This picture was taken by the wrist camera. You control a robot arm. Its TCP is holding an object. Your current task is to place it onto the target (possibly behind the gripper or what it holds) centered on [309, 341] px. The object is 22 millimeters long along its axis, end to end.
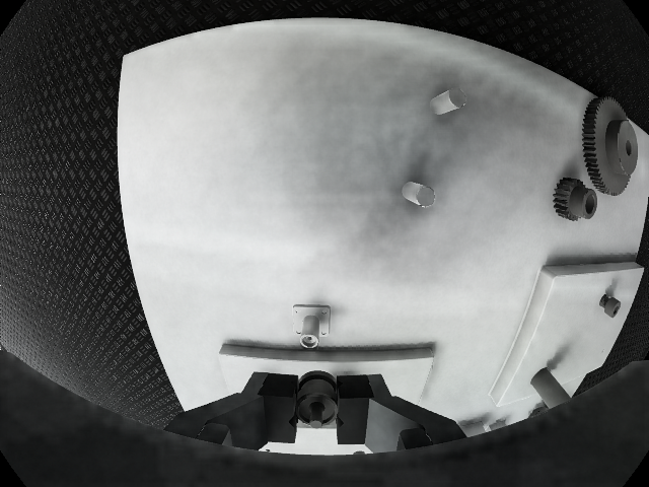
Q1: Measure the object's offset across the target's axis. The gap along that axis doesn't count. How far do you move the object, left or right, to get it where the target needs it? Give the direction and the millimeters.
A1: 4.5 mm left
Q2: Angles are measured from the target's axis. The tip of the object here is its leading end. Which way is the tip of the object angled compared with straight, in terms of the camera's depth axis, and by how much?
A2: Away from the camera, 18.9°
